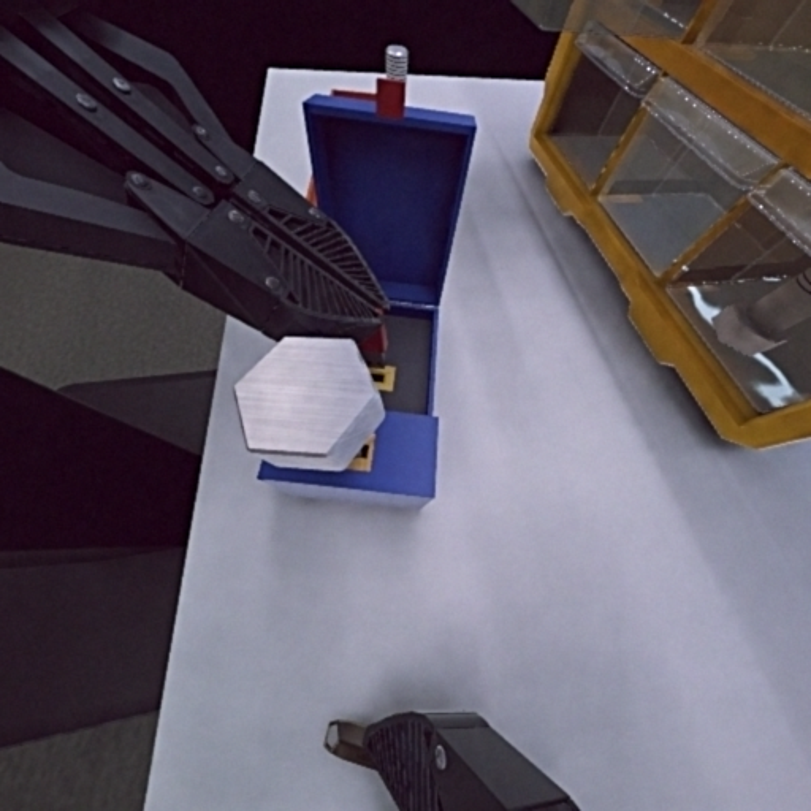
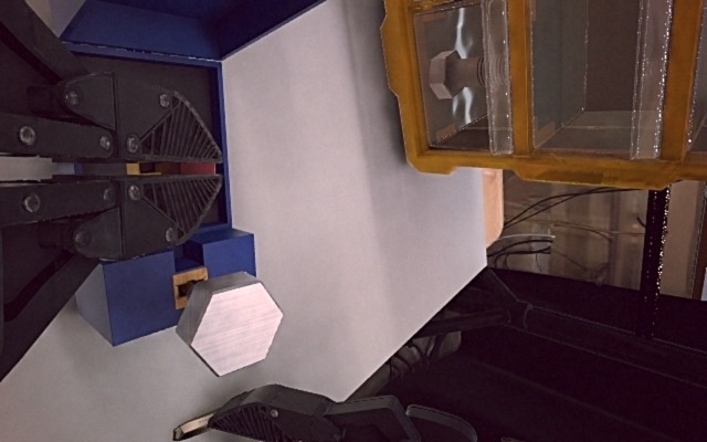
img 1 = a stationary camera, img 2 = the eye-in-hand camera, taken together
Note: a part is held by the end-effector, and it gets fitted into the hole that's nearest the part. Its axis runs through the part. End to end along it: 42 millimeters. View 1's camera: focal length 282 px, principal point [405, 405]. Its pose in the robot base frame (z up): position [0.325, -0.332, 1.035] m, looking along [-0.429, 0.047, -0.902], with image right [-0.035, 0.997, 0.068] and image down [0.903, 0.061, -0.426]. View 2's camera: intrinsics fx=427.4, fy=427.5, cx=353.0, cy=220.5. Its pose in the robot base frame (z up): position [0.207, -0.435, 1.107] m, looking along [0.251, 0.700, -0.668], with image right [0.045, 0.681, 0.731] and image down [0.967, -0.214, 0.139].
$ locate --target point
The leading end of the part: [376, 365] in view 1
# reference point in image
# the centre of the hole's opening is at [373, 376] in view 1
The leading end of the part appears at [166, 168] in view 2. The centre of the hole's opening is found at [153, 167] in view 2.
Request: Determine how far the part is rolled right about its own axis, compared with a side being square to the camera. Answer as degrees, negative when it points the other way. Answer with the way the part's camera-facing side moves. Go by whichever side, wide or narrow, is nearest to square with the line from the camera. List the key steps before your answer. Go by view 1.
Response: Across its leading end, its midline runs from [367, 364] to [385, 366]
Square to the camera, that would run from [366, 367] to [385, 363]
So it's rolled about 23° left
So: -23
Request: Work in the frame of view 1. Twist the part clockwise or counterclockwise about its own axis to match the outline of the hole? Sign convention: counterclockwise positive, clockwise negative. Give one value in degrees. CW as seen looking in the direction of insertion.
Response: 5
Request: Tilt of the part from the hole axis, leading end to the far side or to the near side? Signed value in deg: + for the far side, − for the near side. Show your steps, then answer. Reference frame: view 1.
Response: If it were straight, the part would be seen about 33° from end-on
It's seen about 38° from end-on
Its tail end leans 38 - 33 = 5° to the far side, so its leading end points to the near side
So: -5
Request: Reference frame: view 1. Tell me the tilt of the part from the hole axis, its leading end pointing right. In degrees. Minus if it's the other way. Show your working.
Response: Leading end at [376, 365]
20 mm back along its center line: [371, 343]
If it were straight, that would be at [375, 345]
The difference has a component of 3.7 px left
At about 1.87 px/mm, that's 3.7 / 1.87 = 2.0 mm
Its tail end leans asin(2.0 / 20) = 6° that way, so its leading end points right
So: 6
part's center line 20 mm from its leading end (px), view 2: [180, 168]
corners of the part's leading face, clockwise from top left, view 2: [154, 163], [178, 164], [178, 172], [154, 172]
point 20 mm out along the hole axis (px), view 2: [170, 169]
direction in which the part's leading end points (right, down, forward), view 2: [-0.65, -0.10, 0.75]
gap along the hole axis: 12.4 mm
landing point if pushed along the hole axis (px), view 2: [156, 166]
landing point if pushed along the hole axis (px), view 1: [376, 376]
